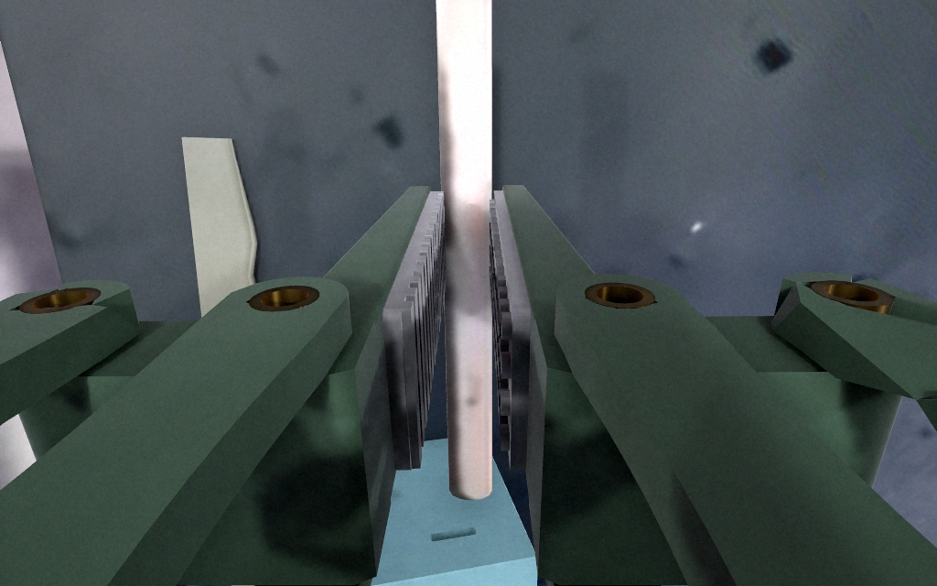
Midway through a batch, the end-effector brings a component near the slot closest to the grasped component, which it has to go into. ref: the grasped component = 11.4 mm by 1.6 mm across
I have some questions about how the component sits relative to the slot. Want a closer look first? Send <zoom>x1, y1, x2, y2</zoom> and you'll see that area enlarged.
<zoom>340, 346, 580, 586</zoom>
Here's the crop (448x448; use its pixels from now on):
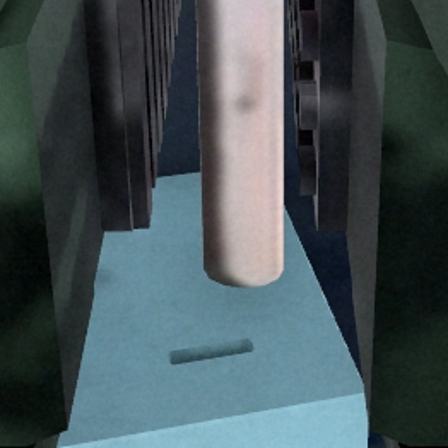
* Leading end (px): (243, 285)
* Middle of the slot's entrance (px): (211, 351)
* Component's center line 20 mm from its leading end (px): (242, 161)
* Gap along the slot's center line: 12.9 mm
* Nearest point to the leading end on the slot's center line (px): (209, 277)
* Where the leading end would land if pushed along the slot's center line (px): (244, 360)
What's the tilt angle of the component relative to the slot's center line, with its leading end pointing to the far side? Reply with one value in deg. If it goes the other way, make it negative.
-1
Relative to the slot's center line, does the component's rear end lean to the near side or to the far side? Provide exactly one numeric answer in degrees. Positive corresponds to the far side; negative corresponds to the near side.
+1
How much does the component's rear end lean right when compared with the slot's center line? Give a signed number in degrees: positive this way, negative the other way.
0
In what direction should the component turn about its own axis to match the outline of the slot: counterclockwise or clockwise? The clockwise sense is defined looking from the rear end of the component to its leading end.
Counterclockwise
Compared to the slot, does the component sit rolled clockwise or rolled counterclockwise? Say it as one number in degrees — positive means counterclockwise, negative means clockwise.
-14
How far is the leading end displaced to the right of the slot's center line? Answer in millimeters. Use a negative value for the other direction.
+4.9
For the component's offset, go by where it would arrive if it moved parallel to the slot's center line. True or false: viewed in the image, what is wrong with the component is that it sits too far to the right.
True
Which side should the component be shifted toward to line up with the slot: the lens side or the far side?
the far side
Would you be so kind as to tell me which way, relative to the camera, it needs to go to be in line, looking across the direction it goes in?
Away from the camera
